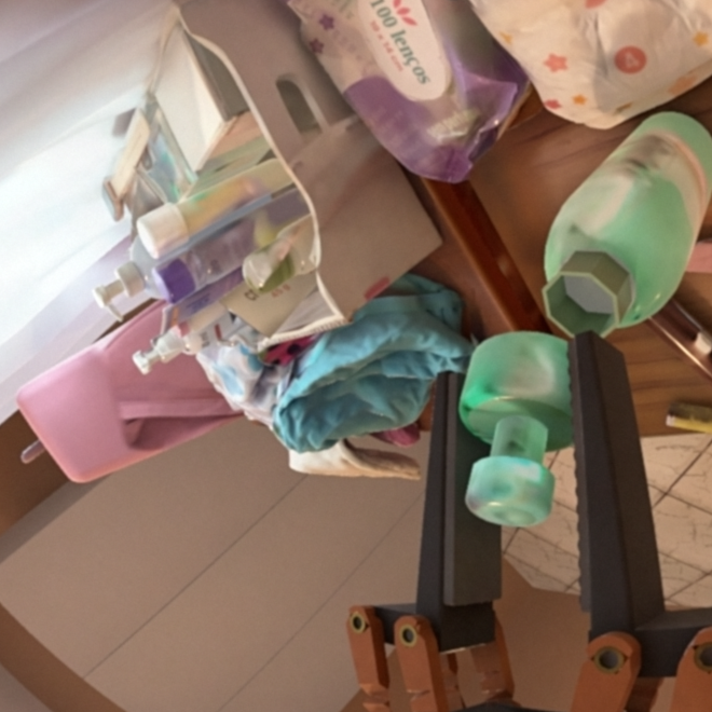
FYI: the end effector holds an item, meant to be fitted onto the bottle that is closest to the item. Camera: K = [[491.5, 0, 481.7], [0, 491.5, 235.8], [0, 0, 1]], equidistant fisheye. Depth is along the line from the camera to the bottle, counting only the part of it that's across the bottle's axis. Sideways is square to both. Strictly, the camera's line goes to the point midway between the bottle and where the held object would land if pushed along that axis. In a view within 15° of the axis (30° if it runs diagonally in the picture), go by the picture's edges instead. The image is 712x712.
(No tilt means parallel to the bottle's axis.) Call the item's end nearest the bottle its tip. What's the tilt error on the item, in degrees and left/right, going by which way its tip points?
21° left

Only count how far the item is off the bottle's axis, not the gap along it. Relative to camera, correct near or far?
Far
